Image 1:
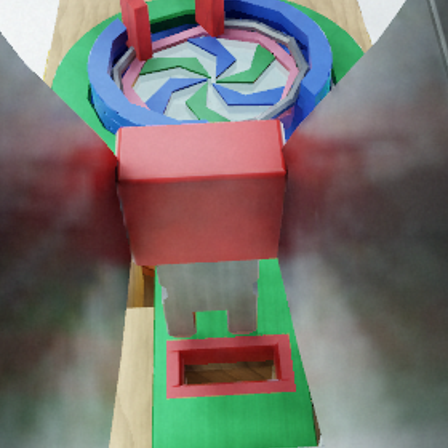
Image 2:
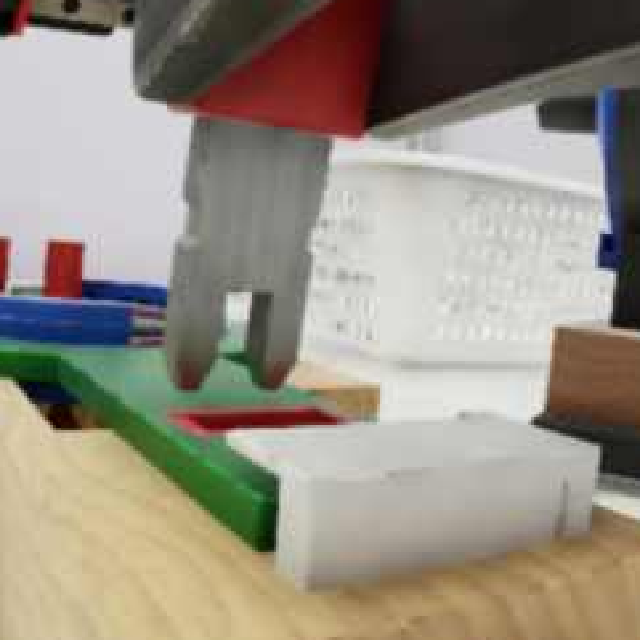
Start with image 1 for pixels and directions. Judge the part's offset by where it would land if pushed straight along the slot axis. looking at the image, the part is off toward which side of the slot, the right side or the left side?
the left side
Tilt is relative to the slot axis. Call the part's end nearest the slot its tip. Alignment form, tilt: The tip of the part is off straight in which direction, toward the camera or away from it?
The tip is off straight by 6.9° away from the camera.
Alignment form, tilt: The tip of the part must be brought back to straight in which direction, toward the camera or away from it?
The tip must be brought back 6.9° toward the camera.
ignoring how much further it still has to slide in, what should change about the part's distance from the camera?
make it closer
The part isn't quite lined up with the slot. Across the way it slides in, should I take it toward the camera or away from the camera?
toward
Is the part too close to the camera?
No.
